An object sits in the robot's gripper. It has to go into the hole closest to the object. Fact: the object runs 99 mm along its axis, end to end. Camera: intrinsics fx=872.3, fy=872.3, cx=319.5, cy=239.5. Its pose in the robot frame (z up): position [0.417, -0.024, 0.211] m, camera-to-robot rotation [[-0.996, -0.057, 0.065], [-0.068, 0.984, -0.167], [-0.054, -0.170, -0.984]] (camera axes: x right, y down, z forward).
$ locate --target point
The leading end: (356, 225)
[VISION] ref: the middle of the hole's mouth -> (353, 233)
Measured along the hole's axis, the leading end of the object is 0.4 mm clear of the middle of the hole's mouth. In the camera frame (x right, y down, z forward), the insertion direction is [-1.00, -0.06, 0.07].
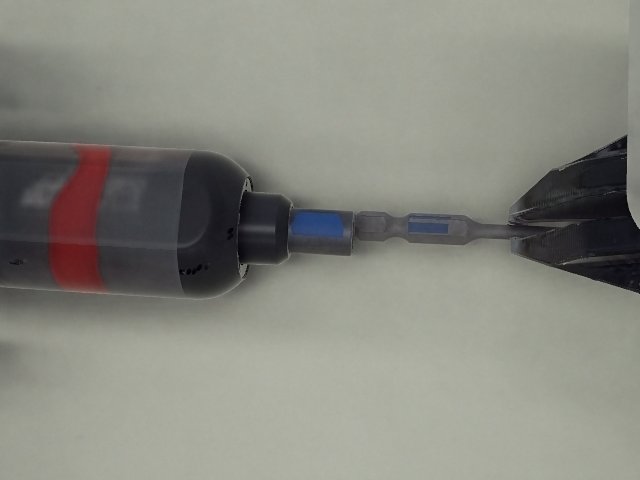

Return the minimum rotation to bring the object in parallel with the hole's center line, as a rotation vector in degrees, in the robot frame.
[0, -4, 0]
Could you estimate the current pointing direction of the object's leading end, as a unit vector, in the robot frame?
[1.00, 0.00, -0.07]
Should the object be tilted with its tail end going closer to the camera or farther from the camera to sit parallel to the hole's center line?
farther
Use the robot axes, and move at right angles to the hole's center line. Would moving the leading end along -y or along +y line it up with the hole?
+y
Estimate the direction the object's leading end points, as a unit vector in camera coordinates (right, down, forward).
[-0.99, -0.05, 0.13]
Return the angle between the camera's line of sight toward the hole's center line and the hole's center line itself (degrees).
88.3°
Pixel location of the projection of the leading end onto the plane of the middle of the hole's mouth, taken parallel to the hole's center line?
(354, 225)
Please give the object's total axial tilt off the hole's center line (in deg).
3.6°
